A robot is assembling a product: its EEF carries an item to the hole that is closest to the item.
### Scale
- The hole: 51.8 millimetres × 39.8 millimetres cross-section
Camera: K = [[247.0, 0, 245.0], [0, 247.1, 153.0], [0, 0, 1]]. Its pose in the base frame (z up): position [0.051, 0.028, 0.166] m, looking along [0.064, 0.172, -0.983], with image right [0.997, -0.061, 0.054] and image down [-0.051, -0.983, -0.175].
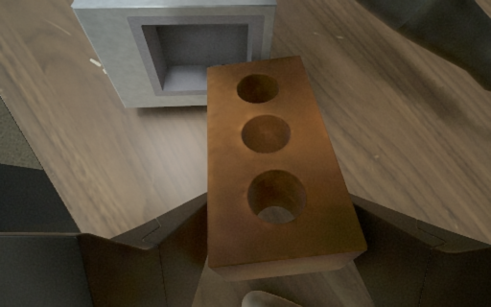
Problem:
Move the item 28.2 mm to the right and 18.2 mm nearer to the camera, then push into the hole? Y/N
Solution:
No. That move goes the wrong way. Turn the item 7° clockwise, as seen from its back end. Shift the item 28.2 mm to the left and 18.2 mm nearer to the camera. Then guide it straight in.
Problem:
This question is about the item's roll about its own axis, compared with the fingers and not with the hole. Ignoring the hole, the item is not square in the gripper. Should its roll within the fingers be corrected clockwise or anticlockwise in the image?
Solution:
Clockwise
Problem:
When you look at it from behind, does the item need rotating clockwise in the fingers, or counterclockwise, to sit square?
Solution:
clockwise
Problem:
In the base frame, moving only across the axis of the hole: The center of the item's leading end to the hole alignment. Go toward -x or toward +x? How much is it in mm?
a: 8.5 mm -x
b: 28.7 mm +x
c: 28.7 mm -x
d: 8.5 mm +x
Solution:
c
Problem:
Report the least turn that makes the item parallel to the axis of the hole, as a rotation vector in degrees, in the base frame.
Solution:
[1, 0, -1]
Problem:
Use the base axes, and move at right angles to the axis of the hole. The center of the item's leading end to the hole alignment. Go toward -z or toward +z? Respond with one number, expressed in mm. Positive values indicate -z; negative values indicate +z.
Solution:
-15.9
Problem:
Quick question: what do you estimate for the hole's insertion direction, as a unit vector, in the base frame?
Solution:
[0.00, 0.92, -0.40]
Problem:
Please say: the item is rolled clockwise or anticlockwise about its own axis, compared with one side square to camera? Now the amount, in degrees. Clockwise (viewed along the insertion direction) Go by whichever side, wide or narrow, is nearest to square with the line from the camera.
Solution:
clockwise, 4°
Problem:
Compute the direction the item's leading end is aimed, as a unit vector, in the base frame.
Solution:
[-0.01, 0.91, -0.41]
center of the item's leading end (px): (255, 88)
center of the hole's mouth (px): (202, 61)
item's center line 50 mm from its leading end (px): (267, 159)
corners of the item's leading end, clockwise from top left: (206, 66), (300, 54), (294, 105), (219, 115)
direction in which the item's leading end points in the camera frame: [-0.09, -0.83, 0.56]
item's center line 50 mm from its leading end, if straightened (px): (265, 160)
